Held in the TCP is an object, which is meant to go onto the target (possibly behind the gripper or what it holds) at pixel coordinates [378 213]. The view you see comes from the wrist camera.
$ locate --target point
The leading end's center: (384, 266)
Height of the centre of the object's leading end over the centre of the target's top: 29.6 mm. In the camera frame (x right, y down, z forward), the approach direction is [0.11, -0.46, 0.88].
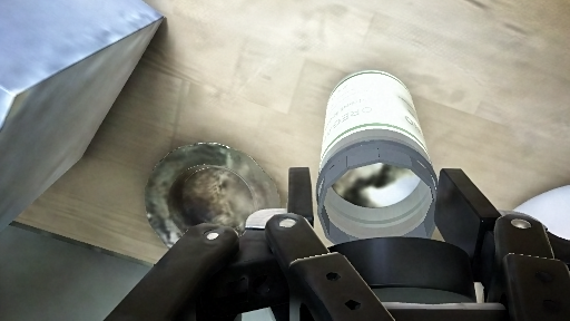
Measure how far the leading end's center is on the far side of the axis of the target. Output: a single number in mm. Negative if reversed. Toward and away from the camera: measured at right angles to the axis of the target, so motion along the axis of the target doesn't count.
0

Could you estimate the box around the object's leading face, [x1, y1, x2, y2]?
[304, 236, 469, 289]

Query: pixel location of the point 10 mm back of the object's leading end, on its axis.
(388, 298)

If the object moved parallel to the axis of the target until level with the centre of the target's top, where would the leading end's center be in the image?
(378, 213)

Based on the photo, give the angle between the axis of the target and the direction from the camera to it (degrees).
34°

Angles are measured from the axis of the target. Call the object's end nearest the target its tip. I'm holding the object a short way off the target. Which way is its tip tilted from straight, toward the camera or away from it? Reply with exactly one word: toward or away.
toward

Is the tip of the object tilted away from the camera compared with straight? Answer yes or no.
no

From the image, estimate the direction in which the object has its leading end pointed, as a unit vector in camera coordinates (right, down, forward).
[0.01, -0.86, 0.51]
